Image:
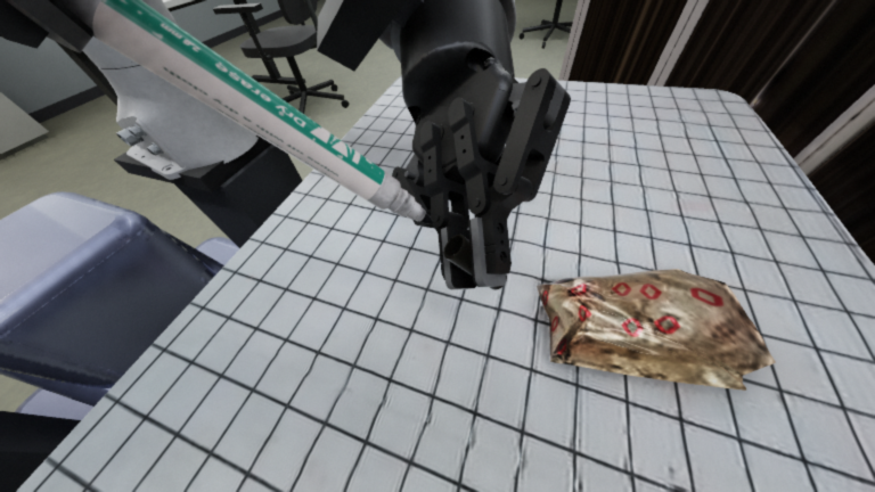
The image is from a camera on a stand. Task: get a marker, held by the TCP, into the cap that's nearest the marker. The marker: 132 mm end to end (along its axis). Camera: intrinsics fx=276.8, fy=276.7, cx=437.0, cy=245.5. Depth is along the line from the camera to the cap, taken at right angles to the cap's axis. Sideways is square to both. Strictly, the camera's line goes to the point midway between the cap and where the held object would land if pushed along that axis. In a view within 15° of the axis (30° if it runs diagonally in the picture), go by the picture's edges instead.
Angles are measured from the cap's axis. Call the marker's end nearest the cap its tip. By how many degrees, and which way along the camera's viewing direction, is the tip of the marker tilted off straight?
4° away from the camera
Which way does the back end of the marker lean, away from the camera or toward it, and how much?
Toward the camera, 4 degrees.
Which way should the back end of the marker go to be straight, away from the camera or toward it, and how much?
Away from the camera, 4 degrees.
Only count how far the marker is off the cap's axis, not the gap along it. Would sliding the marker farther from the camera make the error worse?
Yes
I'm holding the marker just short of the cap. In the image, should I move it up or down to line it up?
down
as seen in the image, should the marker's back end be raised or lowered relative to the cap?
it should be raised.
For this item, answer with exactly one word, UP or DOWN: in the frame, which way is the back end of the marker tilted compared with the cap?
DOWN
